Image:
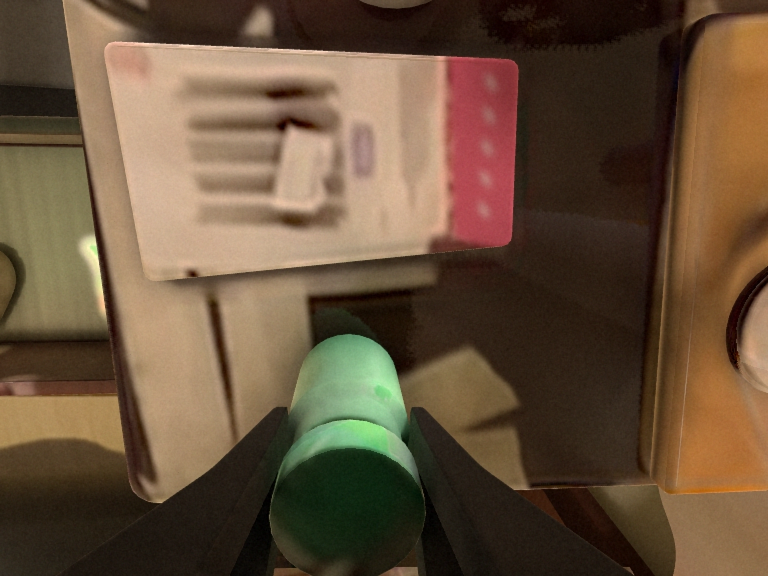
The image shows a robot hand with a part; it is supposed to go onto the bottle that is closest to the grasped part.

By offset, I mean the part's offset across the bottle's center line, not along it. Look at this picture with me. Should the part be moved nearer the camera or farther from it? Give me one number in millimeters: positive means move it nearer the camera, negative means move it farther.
+2 mm

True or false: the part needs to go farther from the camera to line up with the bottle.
False

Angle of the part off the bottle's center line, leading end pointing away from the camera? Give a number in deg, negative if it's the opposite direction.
0

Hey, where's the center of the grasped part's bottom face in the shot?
(348, 482)

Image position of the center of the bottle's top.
(347, 468)

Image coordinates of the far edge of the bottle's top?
(347, 519)

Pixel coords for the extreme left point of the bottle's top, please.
(288, 469)

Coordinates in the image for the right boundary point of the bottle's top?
(406, 466)

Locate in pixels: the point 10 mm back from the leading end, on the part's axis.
(348, 515)

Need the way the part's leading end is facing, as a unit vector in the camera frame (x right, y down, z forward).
[-0.07, -0.22, 0.97]

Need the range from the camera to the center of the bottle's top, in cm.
10.8 cm

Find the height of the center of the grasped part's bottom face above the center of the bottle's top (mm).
2 mm

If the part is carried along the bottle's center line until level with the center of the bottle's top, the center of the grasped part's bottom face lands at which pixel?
(348, 476)

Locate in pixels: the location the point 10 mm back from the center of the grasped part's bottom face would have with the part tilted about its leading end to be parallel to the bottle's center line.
(348, 515)
